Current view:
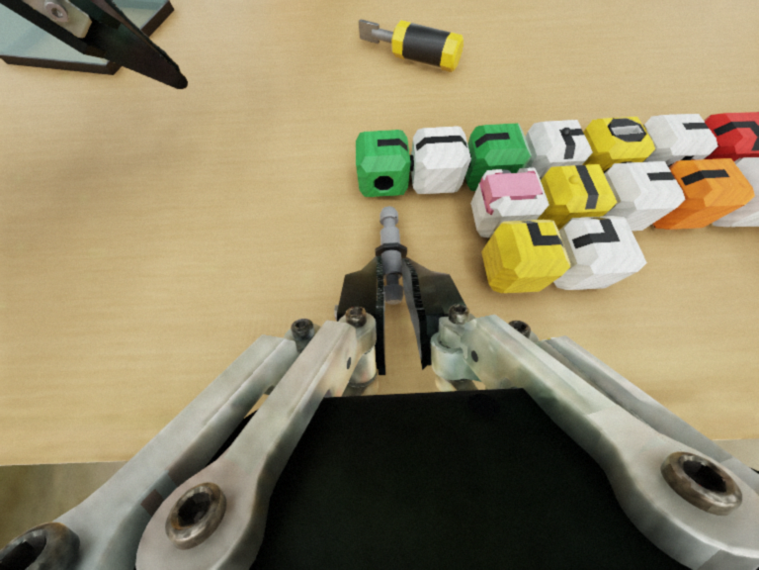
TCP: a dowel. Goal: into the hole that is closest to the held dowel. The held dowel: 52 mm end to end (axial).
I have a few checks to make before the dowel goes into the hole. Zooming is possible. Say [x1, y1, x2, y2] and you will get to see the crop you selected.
[290, 140, 440, 290]
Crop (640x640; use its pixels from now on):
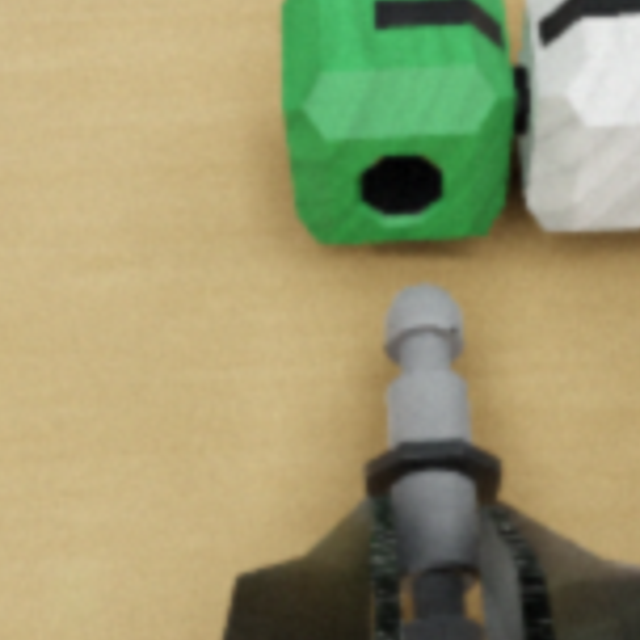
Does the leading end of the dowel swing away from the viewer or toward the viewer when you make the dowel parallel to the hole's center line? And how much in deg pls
1° toward
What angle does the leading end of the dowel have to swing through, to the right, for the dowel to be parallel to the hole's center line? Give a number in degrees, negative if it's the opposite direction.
0
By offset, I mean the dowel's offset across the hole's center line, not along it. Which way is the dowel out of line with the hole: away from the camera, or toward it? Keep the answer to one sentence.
It is out of line away from the camera.
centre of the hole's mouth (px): (401, 189)
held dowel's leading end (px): (422, 301)
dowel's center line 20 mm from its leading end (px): (429, 438)
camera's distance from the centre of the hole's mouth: 15.7 cm
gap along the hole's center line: 16 mm
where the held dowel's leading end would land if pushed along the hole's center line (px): (415, 201)
